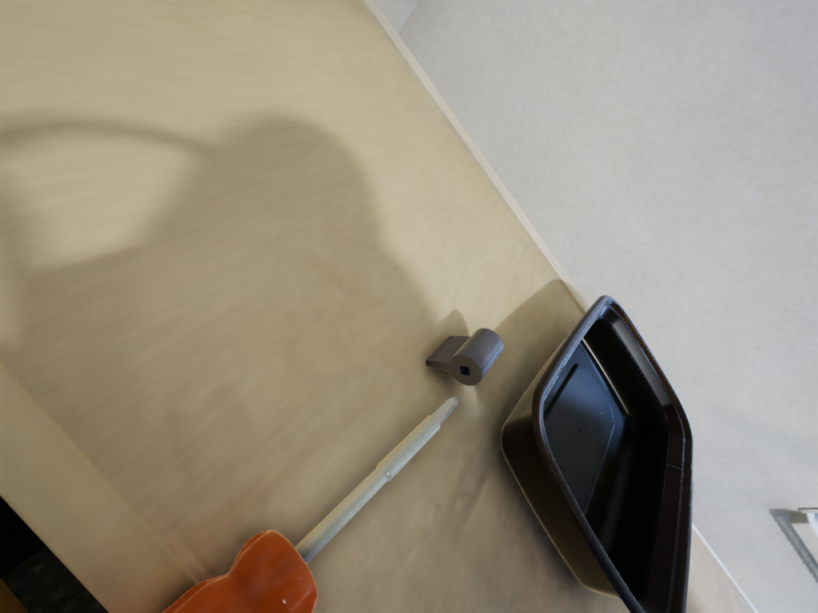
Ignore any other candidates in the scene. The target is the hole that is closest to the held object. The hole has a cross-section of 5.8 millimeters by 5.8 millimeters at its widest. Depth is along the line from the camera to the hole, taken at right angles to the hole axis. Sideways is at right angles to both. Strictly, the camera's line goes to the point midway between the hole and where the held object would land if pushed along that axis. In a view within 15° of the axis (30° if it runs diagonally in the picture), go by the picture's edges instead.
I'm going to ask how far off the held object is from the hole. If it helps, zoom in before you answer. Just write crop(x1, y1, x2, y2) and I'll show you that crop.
crop(410, 350, 520, 460)
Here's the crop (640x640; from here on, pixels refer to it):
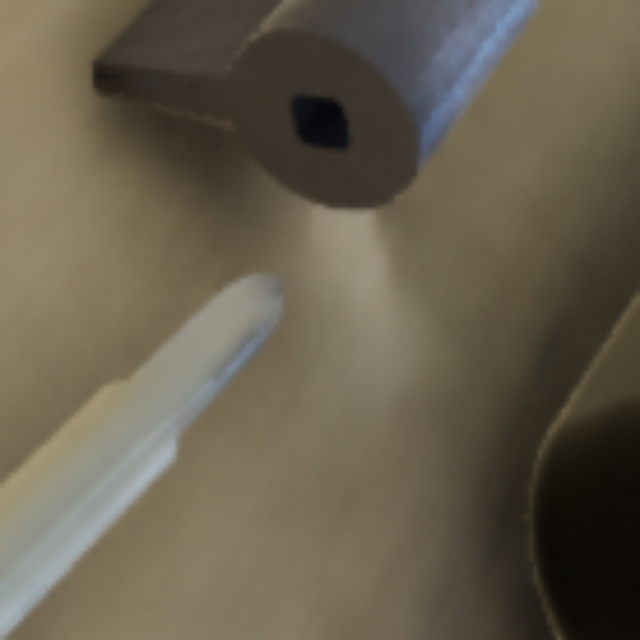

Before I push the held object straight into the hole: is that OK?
Not yet. Swing the held object's rear end 6° to the right, pivoting on its leading end. Roll it 14° anticlockwise, as seen from its rear end. Shift the held object 6 mm to the left and 1 mm nearer to the camera. Then push it straight in.

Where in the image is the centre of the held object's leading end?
[279, 281]

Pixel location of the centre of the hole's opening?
[320, 122]

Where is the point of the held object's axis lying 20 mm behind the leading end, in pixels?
[150, 410]

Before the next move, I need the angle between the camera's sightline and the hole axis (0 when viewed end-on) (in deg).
44°

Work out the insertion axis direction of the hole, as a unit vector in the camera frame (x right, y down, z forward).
[0.54, -0.41, 0.73]

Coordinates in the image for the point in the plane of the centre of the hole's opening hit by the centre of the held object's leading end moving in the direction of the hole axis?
[366, 165]

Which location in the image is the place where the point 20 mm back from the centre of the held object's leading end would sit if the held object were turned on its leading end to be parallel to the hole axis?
[169, 429]

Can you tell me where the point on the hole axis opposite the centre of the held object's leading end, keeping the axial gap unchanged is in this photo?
[230, 235]
